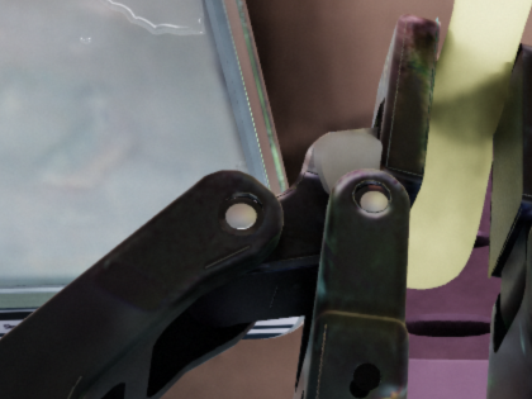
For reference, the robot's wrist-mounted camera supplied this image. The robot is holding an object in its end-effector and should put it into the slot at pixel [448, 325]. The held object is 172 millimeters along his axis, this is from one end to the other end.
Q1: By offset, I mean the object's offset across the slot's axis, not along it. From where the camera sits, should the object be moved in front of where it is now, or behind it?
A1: behind
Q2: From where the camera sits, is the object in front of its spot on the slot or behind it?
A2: in front
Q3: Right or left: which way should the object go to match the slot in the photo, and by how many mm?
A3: Right, 9 mm
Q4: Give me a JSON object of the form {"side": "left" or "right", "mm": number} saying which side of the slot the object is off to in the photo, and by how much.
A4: {"side": "left", "mm": 9}
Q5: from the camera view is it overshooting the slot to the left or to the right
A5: to the left
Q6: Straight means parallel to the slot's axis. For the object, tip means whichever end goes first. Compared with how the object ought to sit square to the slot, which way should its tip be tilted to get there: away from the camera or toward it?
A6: Toward it
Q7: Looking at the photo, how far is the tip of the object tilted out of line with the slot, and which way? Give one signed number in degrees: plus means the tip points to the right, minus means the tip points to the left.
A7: -12°
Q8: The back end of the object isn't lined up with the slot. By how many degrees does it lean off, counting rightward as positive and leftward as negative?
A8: +12°
